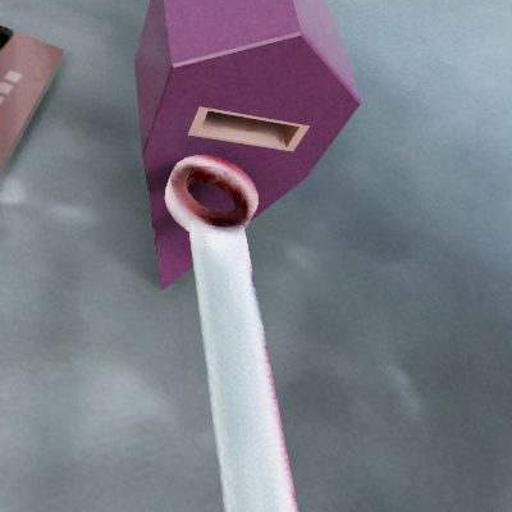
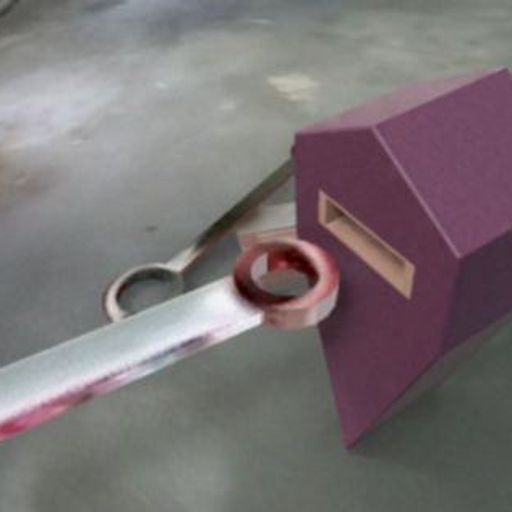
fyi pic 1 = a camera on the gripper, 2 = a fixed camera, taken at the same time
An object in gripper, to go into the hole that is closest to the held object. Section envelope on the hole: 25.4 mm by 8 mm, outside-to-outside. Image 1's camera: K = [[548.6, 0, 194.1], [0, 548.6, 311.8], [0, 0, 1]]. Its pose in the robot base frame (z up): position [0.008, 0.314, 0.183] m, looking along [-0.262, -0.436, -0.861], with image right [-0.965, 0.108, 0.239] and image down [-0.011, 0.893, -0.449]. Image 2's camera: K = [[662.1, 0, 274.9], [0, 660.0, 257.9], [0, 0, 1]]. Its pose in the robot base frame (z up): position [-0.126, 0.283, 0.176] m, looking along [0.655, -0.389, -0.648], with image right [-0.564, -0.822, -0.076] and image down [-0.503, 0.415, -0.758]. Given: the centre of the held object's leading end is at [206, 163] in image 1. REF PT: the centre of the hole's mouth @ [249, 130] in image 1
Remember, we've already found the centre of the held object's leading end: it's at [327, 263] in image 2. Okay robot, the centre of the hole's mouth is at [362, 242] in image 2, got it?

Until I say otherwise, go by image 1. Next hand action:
Tilt the object's back end 5° away from the viewer, pivoting on its leading end. Shift the object 12.6 mm to the right and 6.1 mm toward the viewer. Then push it straight in.
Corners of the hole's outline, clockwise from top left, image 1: [208, 110], [299, 126], [286, 148], [198, 134]
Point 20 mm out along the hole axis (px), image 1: [261, 192]
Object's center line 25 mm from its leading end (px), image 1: [218, 236]
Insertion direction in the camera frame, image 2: [0.82, -0.41, 0.39]
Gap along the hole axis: 2.6 mm
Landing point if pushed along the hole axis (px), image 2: [336, 258]
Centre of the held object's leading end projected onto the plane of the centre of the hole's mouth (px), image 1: [205, 156]
